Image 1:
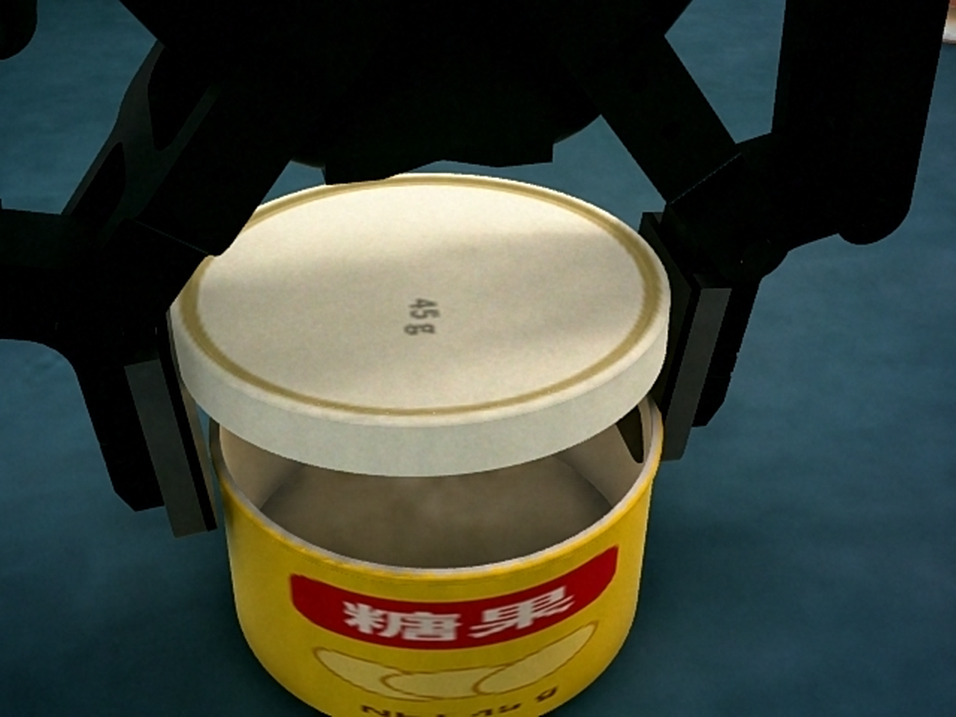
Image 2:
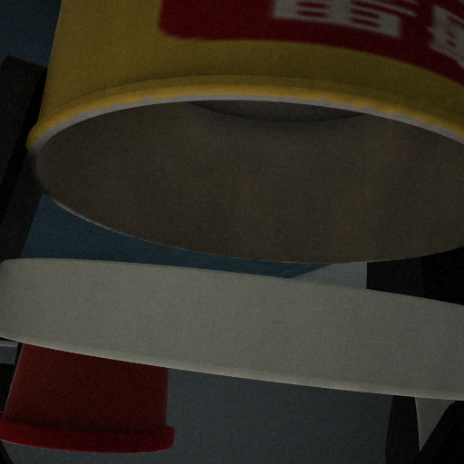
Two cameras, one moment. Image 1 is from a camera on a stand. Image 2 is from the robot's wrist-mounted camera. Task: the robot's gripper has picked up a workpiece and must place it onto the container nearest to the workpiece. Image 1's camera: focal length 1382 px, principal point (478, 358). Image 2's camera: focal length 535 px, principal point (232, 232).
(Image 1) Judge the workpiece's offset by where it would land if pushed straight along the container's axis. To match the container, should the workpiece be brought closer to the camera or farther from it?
Closer
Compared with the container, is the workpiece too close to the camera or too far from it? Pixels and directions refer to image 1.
Too far
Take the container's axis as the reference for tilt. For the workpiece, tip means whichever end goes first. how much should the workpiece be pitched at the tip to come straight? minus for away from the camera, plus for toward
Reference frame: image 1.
-5°
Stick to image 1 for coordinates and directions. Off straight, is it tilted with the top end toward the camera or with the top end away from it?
Top away
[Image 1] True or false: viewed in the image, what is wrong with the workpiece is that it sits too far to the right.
False
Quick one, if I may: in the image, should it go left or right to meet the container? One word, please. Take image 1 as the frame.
right
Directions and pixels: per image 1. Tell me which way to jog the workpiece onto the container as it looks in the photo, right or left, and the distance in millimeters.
Right, 2.1 millimeters
